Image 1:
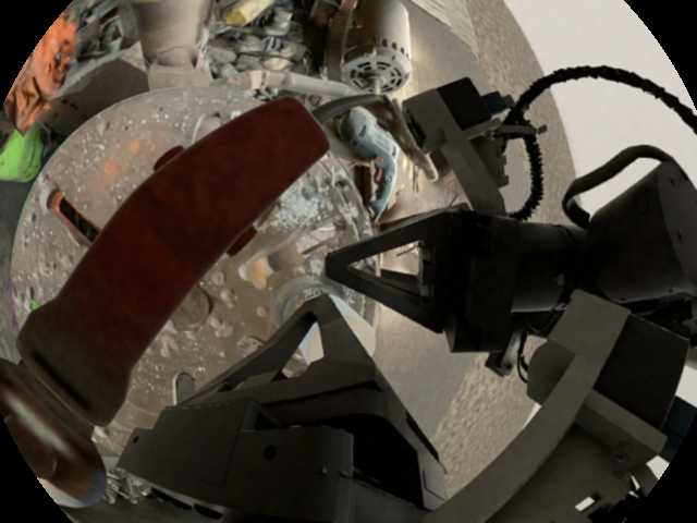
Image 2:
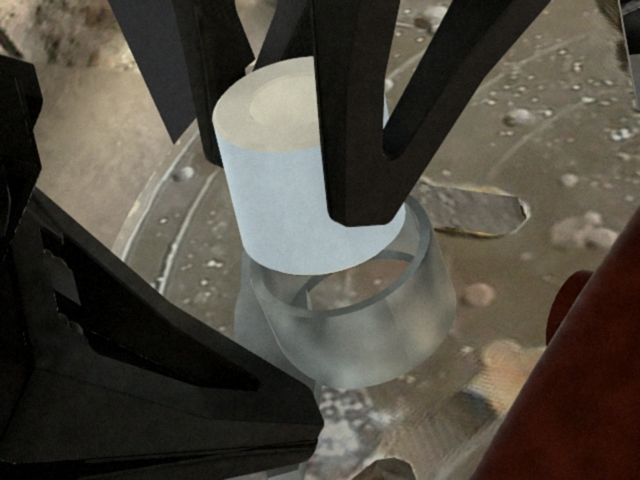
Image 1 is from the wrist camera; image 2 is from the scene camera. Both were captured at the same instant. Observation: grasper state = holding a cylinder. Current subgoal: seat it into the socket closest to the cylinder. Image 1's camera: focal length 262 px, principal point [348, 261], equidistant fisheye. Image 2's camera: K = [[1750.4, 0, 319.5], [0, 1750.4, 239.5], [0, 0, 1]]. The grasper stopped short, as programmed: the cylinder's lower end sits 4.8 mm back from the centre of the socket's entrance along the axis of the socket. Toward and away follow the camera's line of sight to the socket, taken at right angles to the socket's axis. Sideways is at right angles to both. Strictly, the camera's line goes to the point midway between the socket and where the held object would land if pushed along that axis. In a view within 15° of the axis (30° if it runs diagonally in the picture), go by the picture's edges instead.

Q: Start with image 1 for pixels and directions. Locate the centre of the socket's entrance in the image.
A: [315, 317]
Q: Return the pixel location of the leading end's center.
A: [321, 322]
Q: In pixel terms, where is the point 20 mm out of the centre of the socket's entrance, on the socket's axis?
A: [331, 328]
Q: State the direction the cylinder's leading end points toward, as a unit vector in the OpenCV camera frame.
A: [-0.40, -0.22, 0.89]
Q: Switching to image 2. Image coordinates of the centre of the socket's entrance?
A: [339, 247]
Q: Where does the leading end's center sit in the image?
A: [324, 229]
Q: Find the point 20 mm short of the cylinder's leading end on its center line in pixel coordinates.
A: [307, 149]
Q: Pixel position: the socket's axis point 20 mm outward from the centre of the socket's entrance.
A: [312, 179]
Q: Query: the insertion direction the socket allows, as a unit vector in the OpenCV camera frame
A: [0.28, 0.69, 0.66]
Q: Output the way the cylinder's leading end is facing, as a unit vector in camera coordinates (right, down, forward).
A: [0.17, 0.80, 0.57]
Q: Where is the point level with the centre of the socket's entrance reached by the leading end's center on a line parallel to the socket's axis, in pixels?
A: [330, 245]
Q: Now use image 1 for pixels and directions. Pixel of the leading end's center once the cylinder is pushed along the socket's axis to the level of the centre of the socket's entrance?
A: [317, 319]
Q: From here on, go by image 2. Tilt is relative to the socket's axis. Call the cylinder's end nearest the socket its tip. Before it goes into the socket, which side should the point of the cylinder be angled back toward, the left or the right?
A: It should be angled back toward the right.
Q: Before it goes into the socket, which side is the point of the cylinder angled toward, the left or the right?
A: It's angled toward the left.
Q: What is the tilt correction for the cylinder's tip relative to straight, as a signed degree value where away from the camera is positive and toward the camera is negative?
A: +6°
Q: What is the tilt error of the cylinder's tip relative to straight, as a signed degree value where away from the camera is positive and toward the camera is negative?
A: -6°
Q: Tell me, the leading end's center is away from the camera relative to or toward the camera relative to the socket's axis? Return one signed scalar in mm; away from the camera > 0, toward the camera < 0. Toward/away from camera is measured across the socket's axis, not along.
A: 1.8
